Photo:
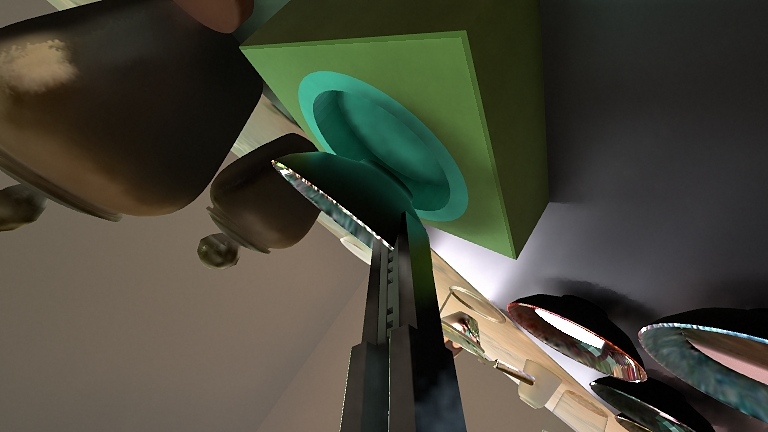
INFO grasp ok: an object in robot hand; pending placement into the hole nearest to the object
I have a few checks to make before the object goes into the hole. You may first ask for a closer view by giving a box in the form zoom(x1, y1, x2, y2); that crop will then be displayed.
zoom(210, 0, 550, 340)
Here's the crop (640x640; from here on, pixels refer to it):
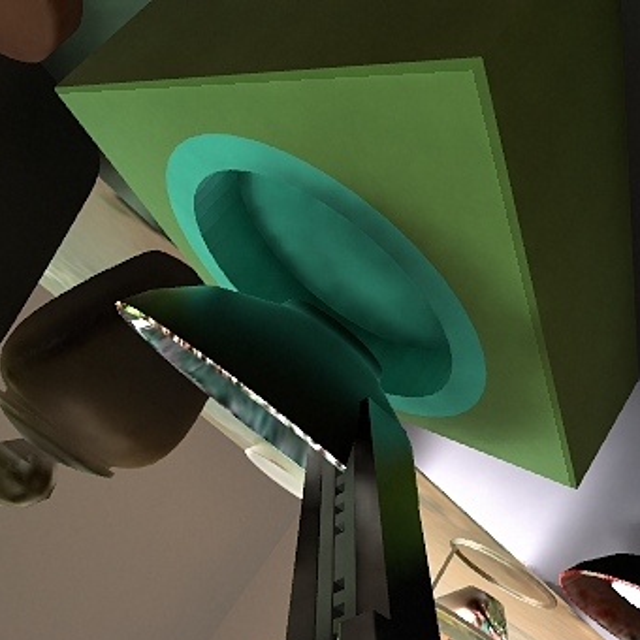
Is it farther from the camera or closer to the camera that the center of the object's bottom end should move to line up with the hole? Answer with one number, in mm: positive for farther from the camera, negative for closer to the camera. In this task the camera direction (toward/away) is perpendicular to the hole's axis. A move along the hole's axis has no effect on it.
-3.4
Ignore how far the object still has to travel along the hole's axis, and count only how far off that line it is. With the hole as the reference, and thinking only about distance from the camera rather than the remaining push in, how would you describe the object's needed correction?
Closer to the camera
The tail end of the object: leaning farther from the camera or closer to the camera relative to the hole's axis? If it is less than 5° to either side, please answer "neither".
farther
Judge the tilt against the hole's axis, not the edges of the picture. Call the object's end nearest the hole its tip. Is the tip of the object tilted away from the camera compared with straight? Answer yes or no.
no
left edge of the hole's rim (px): [193, 200]
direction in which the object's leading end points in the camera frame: [0.61, -0.78, 0.16]
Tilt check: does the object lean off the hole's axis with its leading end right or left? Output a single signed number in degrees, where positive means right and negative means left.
+0.9
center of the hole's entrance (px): [317, 299]
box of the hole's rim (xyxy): [193, 171, 452, 397]
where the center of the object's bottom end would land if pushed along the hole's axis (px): [343, 327]
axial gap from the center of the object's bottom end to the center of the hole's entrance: 3.9 mm
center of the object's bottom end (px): [334, 339]
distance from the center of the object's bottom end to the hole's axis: 9.7 mm
